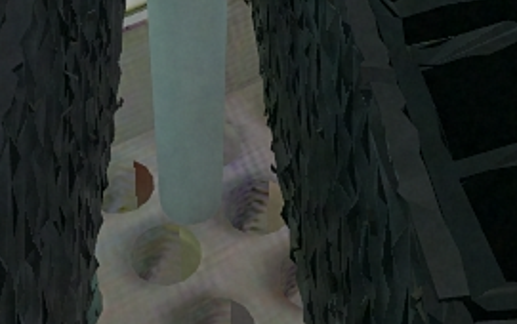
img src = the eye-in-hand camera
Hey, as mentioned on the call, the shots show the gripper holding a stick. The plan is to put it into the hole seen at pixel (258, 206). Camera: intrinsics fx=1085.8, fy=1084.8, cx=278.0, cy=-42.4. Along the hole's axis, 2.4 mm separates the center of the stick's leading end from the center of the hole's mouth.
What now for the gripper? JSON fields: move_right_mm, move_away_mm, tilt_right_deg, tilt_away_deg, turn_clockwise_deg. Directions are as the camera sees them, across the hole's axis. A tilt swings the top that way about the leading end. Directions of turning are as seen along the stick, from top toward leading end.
{"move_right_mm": 8.7, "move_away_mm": 0.8, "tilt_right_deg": 0, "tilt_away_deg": 5, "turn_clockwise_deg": 0}
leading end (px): (190, 199)
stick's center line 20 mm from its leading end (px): (189, 102)
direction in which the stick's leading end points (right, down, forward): [-0.05, 0.71, 0.70]
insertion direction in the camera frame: [-0.04, 0.77, 0.64]
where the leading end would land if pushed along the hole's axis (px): (191, 211)
